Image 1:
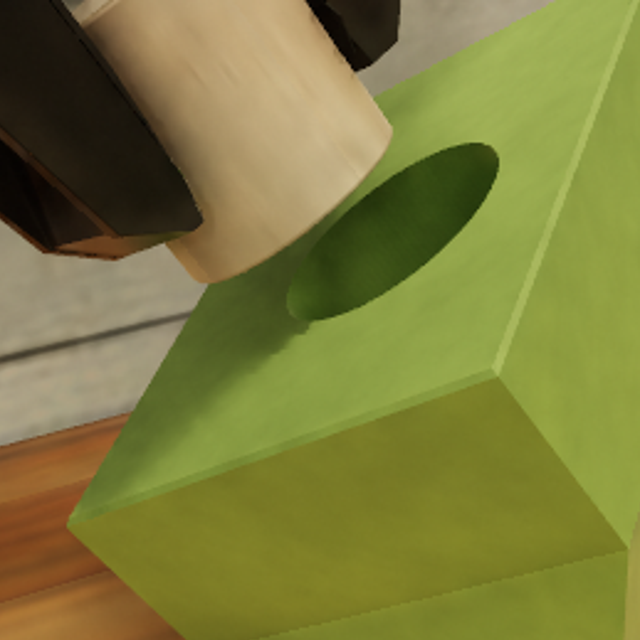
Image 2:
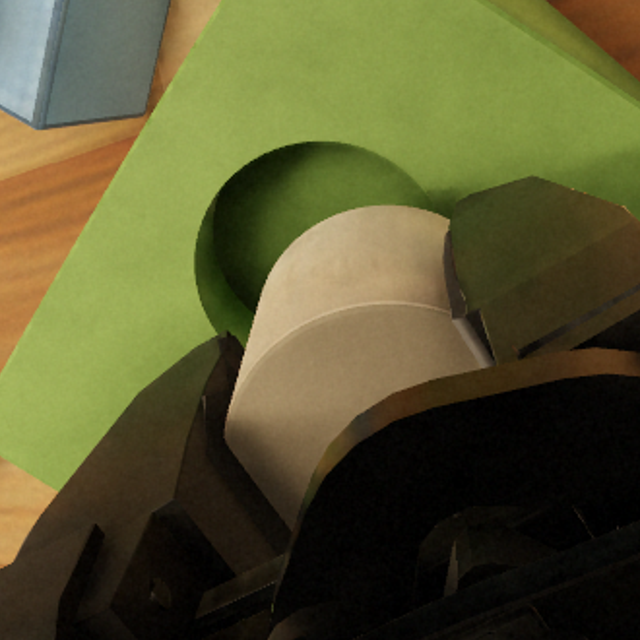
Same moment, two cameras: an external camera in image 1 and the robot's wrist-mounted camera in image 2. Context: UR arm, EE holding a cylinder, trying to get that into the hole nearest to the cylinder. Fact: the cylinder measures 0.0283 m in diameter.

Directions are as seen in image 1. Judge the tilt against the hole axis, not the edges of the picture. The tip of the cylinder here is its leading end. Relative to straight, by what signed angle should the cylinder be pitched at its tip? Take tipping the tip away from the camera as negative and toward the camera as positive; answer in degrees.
-3.8°
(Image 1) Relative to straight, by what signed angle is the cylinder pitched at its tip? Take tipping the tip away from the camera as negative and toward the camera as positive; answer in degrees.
+3.8°
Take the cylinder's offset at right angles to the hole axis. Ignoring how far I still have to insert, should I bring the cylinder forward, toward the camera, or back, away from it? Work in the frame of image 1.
I should bring it forward.
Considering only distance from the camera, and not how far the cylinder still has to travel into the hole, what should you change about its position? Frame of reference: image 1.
Move it closer to the camera
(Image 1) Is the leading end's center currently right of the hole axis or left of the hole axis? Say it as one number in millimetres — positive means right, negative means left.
-6.9
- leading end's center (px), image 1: [292, 205]
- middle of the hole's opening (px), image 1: [389, 230]
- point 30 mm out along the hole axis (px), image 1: [219, 5]
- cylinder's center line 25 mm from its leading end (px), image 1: [150, 14]
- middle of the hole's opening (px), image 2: [321, 267]
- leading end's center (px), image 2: [387, 328]
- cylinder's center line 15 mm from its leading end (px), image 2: [388, 386]
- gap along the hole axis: 7.6 mm
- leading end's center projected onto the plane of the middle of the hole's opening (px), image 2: [385, 307]
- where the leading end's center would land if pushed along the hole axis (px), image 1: [332, 255]
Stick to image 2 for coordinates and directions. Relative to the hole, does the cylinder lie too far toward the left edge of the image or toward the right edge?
It lies too far toward the right edge.
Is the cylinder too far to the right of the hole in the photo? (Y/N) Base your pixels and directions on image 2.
Y
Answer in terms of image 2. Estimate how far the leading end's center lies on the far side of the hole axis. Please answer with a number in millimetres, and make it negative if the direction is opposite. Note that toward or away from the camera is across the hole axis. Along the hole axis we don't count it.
4.7
